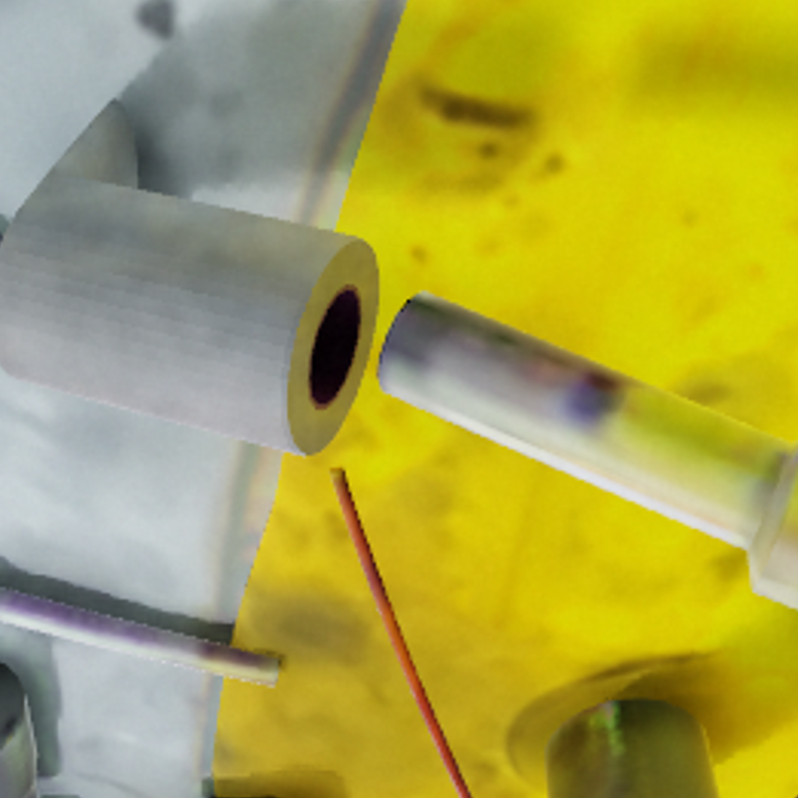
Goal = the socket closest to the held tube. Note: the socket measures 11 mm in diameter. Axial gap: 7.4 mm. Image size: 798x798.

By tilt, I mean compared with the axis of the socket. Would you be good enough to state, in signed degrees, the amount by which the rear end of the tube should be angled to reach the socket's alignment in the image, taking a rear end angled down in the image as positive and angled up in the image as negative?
-8°
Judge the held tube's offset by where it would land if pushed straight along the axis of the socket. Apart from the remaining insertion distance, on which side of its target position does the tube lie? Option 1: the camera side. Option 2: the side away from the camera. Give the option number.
1
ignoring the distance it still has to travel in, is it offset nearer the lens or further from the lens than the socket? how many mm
nearer the lens, 2.1 mm
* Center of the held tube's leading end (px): [400, 338]
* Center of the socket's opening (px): [335, 347]
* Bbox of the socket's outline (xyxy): [310, 289, 359, 405]
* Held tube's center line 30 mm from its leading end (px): [679, 459]
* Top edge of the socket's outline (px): [351, 289]
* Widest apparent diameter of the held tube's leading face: 109 px
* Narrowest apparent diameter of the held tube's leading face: 33 px
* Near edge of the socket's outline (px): [314, 343]
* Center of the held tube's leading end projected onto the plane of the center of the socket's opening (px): [333, 322]
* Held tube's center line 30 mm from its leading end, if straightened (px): [695, 413]
